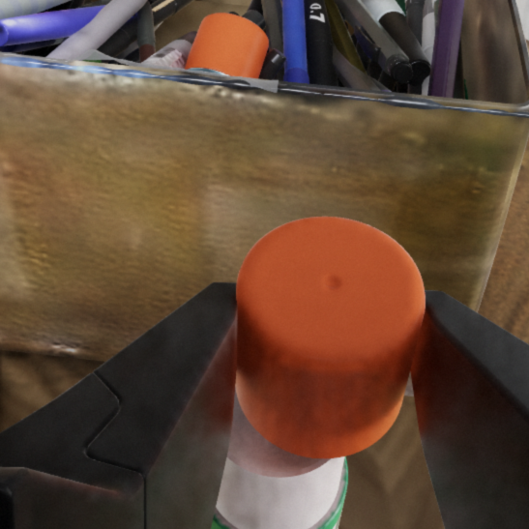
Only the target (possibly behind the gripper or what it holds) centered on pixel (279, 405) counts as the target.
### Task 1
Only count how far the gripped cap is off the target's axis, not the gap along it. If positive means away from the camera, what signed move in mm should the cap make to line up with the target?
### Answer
-2 mm
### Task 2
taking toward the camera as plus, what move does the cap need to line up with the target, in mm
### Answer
+2 mm
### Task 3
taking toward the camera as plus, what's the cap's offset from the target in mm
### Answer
-2 mm
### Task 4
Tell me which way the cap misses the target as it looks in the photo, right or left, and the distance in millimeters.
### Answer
Right, 6 millimeters
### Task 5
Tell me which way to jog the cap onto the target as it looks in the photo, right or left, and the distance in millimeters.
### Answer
Left, 6 millimeters
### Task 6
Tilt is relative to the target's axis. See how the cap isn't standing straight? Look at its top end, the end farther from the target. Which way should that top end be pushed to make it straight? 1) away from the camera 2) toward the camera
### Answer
1
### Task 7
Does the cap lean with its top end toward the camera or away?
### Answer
toward
